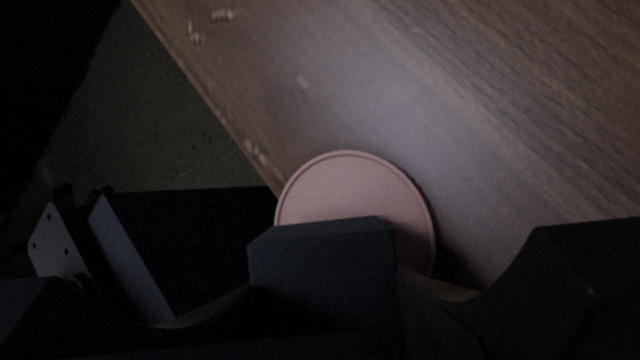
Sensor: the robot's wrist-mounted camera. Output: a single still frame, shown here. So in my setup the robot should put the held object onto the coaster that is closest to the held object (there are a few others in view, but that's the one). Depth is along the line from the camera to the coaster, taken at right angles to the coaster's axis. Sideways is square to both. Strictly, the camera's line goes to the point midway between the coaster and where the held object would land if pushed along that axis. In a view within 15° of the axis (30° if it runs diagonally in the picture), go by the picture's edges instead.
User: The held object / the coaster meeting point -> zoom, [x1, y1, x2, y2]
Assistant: [170, 30, 500, 360]
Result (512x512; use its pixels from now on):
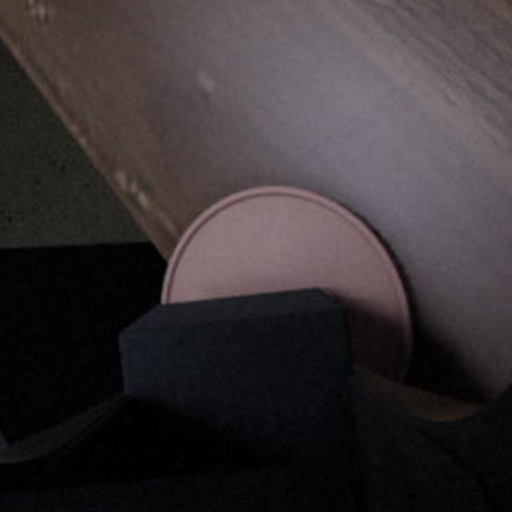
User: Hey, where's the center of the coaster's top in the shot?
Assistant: x=272, y=321
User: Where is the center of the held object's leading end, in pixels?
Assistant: x=246, y=375
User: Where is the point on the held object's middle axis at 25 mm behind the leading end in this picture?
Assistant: x=245, y=397
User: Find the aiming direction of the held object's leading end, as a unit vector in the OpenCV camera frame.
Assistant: [0.04, 0.00, 1.00]
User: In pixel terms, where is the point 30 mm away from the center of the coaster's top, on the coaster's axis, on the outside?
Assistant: x=230, y=337
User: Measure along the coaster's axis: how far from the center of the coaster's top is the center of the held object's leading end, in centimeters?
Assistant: 1.6 cm
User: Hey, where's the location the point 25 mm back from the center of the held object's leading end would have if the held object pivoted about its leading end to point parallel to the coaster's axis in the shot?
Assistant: x=206, y=396
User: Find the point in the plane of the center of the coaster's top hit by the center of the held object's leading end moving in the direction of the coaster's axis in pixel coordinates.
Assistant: x=267, y=364
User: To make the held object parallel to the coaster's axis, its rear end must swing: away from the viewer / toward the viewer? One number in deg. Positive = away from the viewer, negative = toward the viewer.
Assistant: 25
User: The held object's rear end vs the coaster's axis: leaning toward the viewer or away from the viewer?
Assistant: toward
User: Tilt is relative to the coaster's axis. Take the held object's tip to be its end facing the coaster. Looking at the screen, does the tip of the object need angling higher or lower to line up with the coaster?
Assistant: Lower
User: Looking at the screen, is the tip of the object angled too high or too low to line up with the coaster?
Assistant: Too high
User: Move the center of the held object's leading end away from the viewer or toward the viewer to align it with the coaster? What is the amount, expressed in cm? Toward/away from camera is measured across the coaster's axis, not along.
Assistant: 0.8 cm toward
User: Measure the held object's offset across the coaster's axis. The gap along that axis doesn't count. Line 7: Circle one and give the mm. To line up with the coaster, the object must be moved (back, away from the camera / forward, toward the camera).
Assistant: Forward, toward the camera, 8 mm
